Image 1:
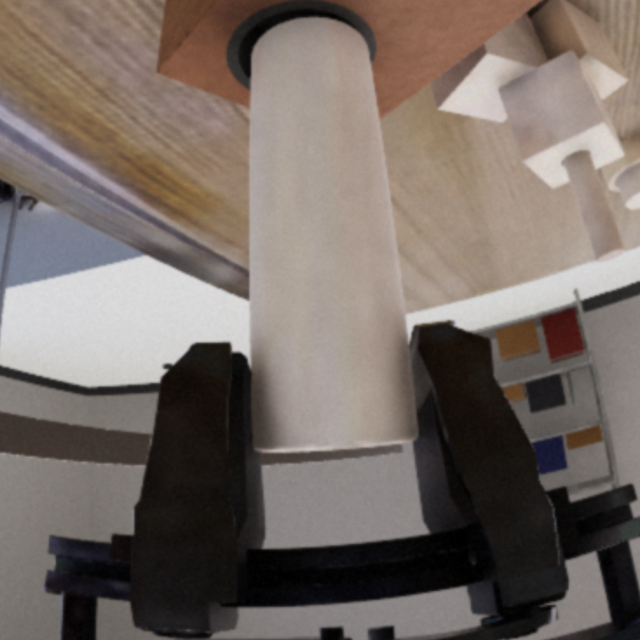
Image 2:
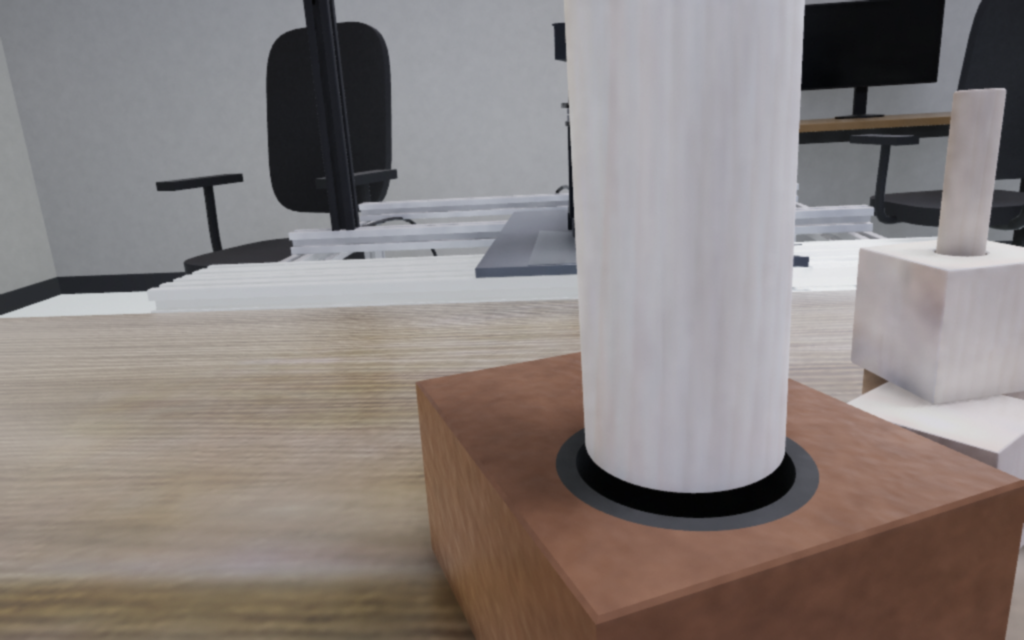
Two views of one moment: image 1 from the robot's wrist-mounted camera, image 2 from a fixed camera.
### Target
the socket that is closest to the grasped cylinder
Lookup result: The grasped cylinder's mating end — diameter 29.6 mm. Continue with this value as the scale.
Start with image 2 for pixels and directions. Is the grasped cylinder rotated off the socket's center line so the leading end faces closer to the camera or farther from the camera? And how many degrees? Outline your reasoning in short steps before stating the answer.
If it were straight, the grasped cylinder would be seen about 64° from end-on
It's seen about 63° from end-on
Its rear end leans 64 - 63 = 1° closer to the camera, so its leading end points farther from the camera
Answer: 1 degree farther

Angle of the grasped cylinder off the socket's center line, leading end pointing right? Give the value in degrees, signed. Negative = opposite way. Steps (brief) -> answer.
Leading end at [681, 442]
50 mm back along its center line: [681, 103]
If it were straight, that would be at [685, 103]
The difference has a component of 3.3 px left
At about 7.7 px/mm, that's 3.3 / 7.7 = 0.4 mm
Its rear end leans asin(0.4 / 50) = 0° that way
Answer: 0

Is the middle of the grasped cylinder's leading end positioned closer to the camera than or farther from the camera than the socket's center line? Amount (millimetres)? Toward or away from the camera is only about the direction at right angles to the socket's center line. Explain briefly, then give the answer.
Image 2: leading end at [681, 442], socket at [682, 460]
Image 1: leading end at [310, 58], socket at [301, 55]
Let g be the gap along the axis, d the offset away from image 2's camera, and s the offset to the right in image 2
s ≈ 0.0 mm
In image 2 it looks 2.7 mm out along the axis: 0.89 g + 0.45 d = 2.7
In image 1 it looks 2.1 mm across the axis (right is positive): 0.97 d + 0.25 s = 2.1
Solving: g = 1.9 mm, d = 2.2 mm
Answer: 2.2 mm farther
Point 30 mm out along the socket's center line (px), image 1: [311, 156]
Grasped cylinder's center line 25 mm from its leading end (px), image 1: [316, 142]
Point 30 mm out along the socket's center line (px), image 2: [684, 266]
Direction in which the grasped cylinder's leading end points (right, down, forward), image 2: [0.07, 0.95, 0.30]
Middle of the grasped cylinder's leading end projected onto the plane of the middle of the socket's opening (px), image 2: [681, 454]
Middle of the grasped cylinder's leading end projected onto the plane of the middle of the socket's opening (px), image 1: [309, 53]

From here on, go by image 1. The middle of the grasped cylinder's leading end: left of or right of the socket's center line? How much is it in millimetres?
2.1 mm right

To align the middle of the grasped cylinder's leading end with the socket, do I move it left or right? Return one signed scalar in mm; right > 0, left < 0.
-2.1
